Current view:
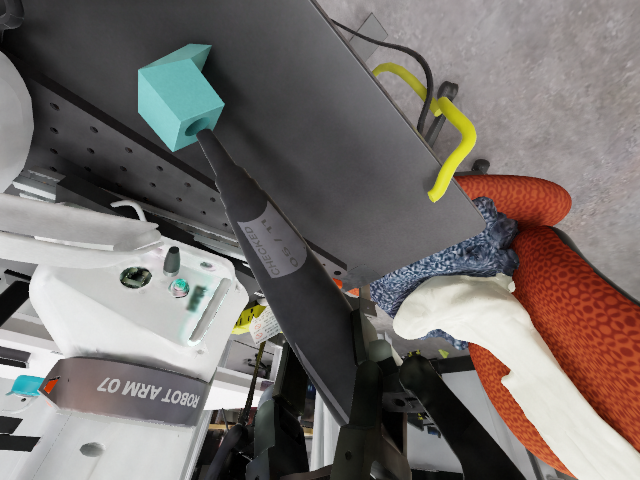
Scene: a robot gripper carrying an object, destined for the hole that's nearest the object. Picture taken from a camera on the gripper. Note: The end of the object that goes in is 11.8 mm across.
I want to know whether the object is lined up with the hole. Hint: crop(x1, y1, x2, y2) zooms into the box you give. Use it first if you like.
crop(170, 80, 270, 180)
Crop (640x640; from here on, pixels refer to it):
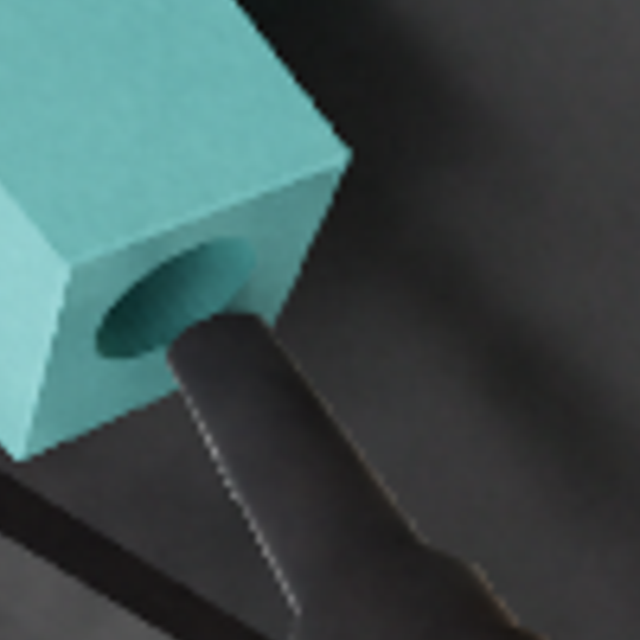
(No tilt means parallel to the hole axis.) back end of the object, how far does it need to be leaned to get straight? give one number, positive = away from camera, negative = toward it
+11°
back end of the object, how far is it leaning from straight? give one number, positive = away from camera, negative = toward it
-11°
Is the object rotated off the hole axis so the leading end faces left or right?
right
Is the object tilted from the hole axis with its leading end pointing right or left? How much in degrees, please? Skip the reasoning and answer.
8 degrees right
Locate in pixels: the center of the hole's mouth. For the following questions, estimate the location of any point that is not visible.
(176, 300)
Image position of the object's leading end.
(218, 344)
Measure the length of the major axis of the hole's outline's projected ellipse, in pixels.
190
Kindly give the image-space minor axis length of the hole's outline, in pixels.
73
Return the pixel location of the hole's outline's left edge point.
(98, 355)
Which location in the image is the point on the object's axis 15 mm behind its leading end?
(303, 483)
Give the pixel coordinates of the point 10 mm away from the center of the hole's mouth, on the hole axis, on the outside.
(252, 393)
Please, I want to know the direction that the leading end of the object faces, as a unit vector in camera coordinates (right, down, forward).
[-0.51, -0.86, -0.06]
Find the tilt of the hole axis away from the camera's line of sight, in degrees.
71
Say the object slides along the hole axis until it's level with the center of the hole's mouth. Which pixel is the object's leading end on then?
(182, 299)
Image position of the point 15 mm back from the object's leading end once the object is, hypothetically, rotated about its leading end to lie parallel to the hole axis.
(327, 480)
